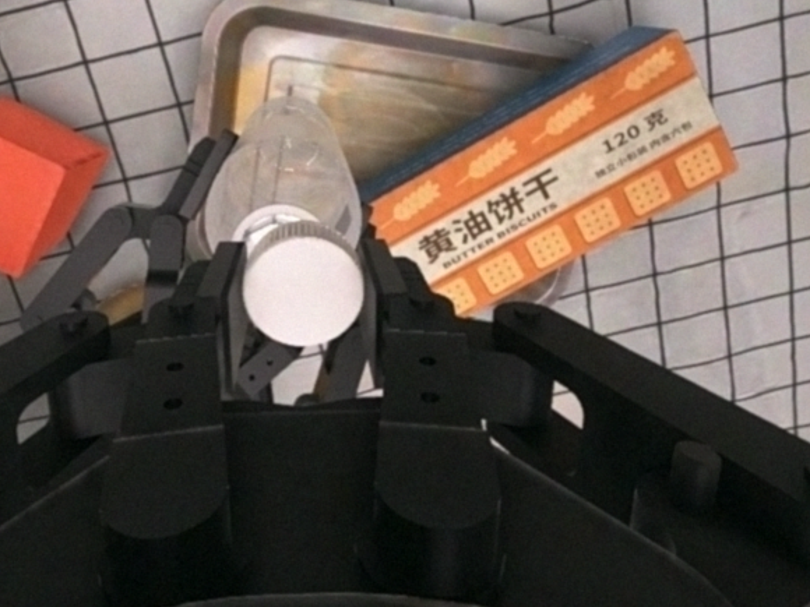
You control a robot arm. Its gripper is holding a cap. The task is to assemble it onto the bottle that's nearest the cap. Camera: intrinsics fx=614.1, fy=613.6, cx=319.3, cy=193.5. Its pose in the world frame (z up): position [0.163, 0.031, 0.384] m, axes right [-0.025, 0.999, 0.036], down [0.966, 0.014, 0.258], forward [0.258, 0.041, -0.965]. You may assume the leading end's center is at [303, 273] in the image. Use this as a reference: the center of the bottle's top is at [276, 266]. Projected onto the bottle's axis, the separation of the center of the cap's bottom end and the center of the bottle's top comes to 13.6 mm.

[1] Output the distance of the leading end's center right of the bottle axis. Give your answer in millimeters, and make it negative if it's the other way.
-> 7.2
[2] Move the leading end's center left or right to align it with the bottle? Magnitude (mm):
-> 7.2 mm left
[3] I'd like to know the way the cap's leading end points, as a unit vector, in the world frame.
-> [0.00, 0.00, -1.00]
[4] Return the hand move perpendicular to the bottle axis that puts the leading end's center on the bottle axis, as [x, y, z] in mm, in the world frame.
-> [3.5, -7.2, 0.0]
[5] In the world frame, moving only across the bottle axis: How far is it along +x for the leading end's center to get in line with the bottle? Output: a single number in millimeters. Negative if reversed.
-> 3.5
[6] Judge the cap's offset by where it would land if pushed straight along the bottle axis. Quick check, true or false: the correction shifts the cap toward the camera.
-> False
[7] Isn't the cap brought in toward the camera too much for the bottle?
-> Yes
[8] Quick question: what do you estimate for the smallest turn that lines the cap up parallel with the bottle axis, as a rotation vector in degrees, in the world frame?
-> [0, 0, 0]
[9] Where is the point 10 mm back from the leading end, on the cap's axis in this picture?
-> [303, 289]
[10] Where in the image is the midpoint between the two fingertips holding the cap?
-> [303, 284]
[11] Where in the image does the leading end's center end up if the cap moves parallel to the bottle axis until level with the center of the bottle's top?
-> [302, 254]
